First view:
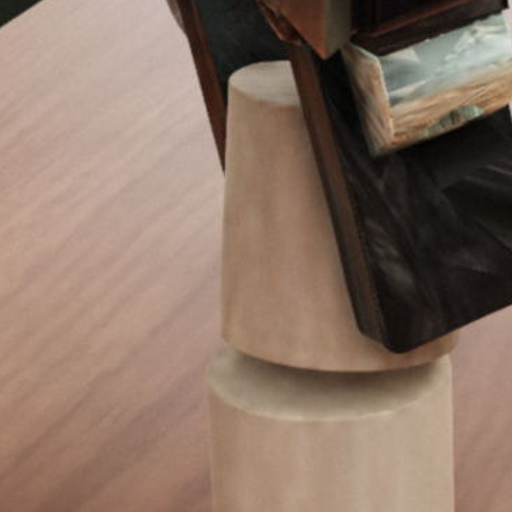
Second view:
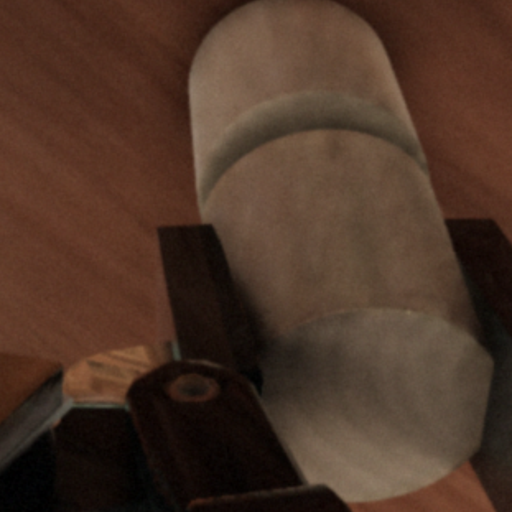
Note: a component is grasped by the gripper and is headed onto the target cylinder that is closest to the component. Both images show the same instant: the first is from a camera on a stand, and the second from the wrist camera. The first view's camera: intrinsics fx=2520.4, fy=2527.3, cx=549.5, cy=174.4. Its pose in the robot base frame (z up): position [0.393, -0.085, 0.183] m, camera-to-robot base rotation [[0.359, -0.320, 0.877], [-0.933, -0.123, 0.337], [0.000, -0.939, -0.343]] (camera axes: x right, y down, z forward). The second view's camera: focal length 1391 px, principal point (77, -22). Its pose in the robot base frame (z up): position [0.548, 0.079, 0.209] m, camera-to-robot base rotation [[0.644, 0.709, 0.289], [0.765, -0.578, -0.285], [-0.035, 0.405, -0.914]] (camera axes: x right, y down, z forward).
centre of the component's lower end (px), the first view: (339, 332)
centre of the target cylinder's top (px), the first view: (328, 365)
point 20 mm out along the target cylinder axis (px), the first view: (323, 205)
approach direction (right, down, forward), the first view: [0.00, 0.94, 0.34]
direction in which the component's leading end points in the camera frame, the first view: [-0.06, 0.97, 0.25]
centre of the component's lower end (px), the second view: (317, 222)
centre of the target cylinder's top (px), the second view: (313, 194)
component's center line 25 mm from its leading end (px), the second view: (357, 373)
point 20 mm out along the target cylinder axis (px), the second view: (335, 292)
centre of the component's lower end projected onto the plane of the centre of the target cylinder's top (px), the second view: (314, 205)
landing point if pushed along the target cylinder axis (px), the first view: (340, 361)
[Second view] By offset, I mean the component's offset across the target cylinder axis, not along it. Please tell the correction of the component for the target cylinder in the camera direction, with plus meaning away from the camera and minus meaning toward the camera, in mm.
-1.6 mm
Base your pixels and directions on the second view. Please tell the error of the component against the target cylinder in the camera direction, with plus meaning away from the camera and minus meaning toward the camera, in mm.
+1.6 mm
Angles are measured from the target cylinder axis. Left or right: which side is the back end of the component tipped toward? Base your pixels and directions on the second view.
Right
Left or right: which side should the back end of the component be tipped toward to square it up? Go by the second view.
Left
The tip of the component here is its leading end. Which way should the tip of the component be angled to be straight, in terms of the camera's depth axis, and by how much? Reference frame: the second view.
Away from the camera, 6°
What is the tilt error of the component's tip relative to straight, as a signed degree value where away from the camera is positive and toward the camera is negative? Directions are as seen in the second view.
-6°
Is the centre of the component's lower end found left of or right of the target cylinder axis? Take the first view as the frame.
right
